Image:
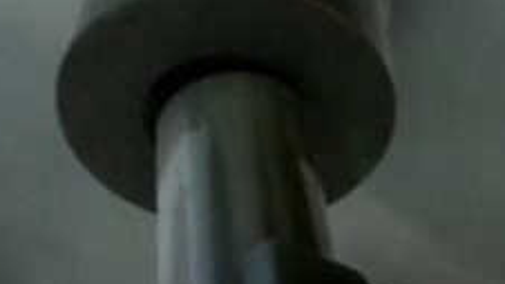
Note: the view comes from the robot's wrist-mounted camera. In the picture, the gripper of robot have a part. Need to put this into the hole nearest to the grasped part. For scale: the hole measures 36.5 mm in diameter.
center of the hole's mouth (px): (226,120)
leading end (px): (233,127)
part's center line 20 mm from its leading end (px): (240,199)
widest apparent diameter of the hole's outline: 168 px
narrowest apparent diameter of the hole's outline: 122 px
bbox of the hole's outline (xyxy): [141, 55, 309, 177]
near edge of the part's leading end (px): (237,70)
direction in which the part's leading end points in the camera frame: [-0.12, -0.66, 0.74]
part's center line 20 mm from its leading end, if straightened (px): (228,198)
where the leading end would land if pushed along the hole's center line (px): (234,115)
